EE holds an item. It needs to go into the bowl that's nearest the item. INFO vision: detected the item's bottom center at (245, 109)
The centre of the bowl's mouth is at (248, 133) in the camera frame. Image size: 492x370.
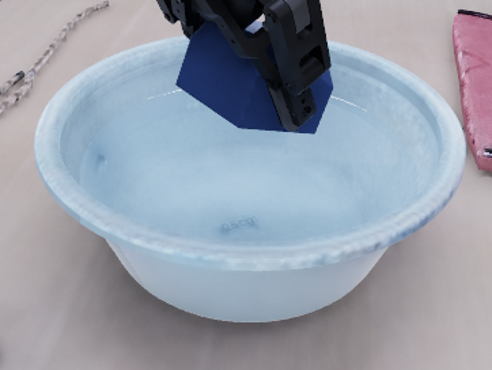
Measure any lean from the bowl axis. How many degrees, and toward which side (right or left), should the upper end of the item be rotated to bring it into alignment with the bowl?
18° to the left
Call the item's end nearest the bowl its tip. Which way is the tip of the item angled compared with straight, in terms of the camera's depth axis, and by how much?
Toward the camera, 15°
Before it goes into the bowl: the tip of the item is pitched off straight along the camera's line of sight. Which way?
Toward the lens
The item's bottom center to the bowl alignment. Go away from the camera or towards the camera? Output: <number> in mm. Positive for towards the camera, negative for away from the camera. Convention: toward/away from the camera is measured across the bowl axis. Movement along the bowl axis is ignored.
1
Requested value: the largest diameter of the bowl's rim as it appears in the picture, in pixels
373
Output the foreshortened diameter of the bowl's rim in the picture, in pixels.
204
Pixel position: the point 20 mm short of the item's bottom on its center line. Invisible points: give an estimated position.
(256, 79)
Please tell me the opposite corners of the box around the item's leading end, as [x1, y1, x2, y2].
[174, 84, 315, 134]
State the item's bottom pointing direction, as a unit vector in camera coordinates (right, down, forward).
[-0.32, 0.89, 0.31]
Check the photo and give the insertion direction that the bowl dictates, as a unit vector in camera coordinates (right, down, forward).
[0.00, 0.83, 0.55]
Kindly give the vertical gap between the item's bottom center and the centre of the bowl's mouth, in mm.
16
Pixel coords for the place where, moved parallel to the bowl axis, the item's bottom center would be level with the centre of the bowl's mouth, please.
(244, 132)
